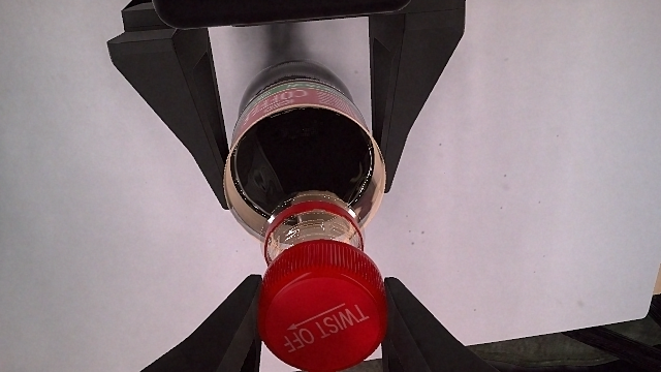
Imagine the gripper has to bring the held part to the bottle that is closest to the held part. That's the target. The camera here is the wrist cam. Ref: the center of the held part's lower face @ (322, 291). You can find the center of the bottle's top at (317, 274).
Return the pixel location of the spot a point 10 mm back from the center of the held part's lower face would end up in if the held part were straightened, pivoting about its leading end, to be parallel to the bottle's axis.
(326, 319)
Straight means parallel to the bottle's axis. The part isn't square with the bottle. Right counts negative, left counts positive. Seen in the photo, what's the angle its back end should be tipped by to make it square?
-5°
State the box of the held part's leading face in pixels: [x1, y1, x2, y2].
[261, 237, 384, 340]
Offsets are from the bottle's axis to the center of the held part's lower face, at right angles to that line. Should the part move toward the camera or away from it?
away
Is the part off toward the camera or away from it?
toward
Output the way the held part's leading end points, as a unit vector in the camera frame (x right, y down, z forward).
[-0.01, -0.39, 0.92]
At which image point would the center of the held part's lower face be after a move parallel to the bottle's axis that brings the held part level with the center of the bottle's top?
(317, 253)
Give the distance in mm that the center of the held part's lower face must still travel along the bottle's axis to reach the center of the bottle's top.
16.7 mm
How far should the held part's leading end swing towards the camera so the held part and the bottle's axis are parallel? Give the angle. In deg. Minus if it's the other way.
3
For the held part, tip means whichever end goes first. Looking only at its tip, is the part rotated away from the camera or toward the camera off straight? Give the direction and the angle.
Away from the camera, 3°
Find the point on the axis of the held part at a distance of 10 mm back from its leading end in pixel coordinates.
(322, 318)
